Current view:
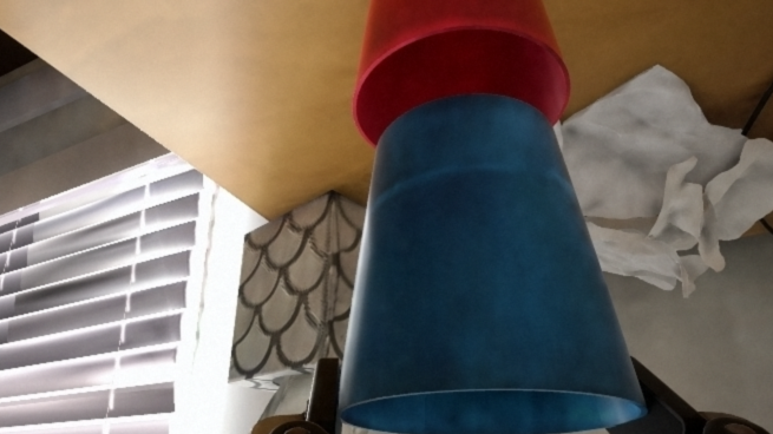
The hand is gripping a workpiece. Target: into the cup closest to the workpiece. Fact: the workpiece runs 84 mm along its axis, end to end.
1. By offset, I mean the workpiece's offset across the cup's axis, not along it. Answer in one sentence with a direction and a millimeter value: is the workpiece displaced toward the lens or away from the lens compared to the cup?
It is displaced 11.5 mm toward the lens.

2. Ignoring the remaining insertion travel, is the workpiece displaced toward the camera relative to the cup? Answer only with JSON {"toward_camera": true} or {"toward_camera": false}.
{"toward_camera": true}
